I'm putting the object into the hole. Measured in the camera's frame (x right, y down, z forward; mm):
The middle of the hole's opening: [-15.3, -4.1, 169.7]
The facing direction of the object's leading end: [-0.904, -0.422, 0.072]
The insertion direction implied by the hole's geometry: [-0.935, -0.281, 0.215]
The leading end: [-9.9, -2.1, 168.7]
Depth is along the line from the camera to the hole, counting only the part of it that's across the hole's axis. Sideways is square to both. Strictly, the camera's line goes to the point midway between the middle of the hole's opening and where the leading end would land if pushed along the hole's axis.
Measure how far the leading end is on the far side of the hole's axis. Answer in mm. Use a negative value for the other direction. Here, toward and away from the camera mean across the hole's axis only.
0.2
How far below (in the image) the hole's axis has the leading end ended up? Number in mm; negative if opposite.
0.3
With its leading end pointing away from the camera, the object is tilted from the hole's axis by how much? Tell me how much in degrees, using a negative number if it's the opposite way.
-8
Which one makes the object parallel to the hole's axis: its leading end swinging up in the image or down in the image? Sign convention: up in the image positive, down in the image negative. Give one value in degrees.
-8
